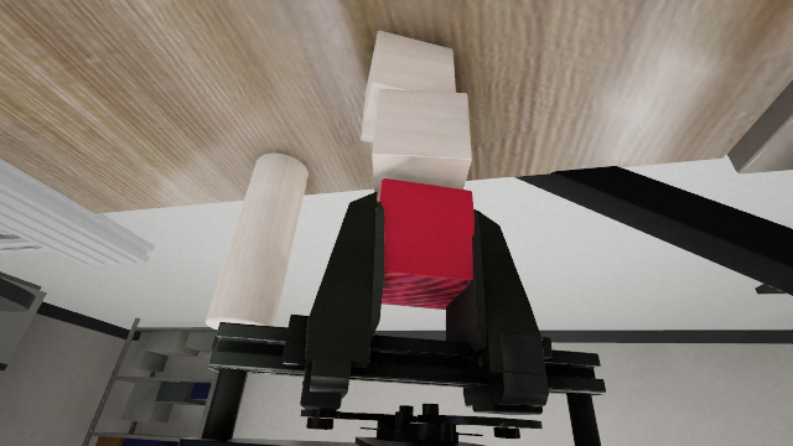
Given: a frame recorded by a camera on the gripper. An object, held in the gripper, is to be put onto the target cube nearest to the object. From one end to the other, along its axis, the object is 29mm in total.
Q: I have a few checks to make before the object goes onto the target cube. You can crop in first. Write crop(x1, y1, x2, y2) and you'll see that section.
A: crop(280, 110, 520, 350)
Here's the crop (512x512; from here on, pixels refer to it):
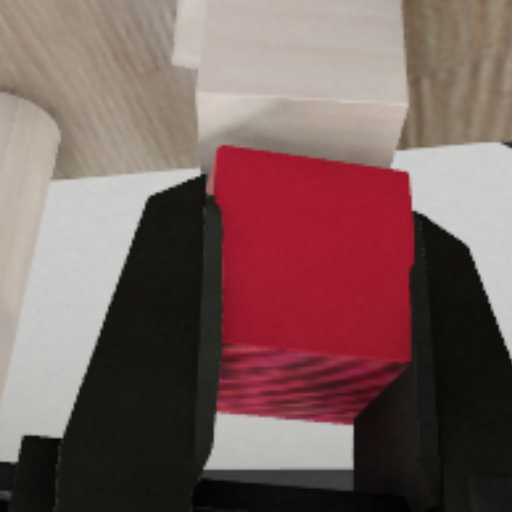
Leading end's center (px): (293, 209)
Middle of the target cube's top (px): (295, 164)
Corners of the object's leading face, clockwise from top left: (217, 143), (412, 171), (353, 261), (193, 241)
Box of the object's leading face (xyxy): [193, 143, 412, 261]
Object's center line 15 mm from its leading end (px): (292, 295)
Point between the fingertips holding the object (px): (297, 239)
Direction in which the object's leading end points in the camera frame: [0.04, -0.87, 0.49]
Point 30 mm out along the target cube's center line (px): (290, 344)
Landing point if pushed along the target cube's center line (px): (294, 186)
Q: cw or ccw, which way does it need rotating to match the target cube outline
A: ccw
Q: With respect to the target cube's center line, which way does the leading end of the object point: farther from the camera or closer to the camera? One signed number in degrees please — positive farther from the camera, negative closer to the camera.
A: -1
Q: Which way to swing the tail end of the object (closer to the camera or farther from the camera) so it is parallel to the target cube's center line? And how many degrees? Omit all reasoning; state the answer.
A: 1° closer
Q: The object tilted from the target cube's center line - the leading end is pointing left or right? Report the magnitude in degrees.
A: 1° left
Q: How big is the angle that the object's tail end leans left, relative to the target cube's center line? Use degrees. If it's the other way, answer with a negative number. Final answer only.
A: -1
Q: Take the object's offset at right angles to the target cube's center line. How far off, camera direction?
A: 5.9 mm too far from the camera.
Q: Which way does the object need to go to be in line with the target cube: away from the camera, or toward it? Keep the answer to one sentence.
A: It needs to go toward the camera.
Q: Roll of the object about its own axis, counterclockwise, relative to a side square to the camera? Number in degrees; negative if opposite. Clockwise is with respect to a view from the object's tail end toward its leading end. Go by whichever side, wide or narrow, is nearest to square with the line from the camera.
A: -13
